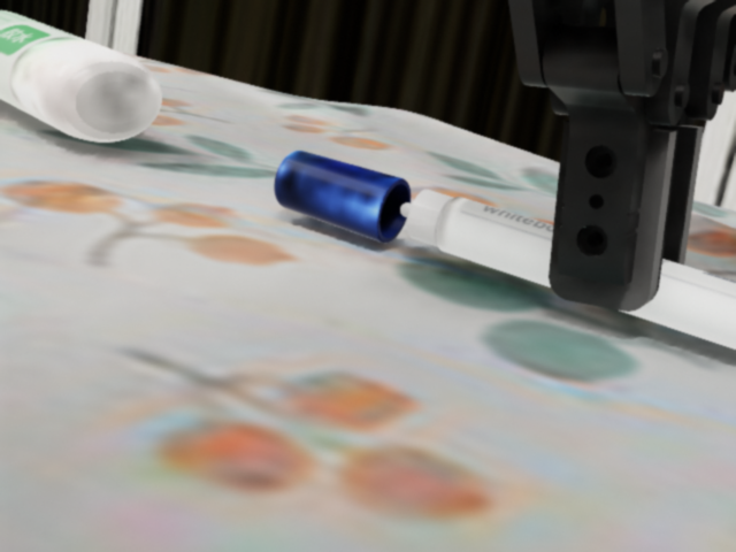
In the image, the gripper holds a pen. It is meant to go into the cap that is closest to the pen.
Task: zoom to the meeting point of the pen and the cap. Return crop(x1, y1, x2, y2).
crop(330, 110, 530, 310)
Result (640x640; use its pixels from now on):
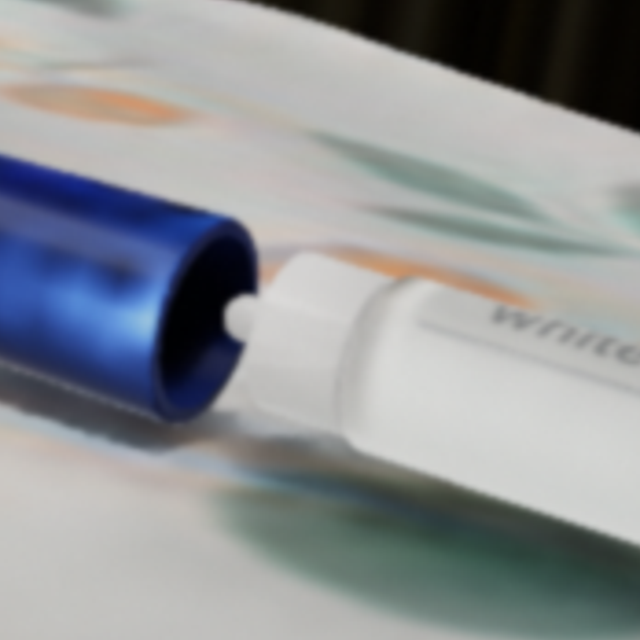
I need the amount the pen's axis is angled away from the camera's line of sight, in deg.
64
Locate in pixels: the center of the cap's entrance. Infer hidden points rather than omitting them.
[206, 323]
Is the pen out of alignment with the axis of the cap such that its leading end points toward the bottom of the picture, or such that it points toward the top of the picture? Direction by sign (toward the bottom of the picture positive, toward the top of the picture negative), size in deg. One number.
0
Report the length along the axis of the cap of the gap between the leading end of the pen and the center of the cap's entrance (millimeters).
0.9
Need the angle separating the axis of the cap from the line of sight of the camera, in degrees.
64
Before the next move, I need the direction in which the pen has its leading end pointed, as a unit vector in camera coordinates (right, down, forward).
[-0.84, -0.30, 0.45]
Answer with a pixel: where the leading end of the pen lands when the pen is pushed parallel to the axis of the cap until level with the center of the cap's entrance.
[218, 308]
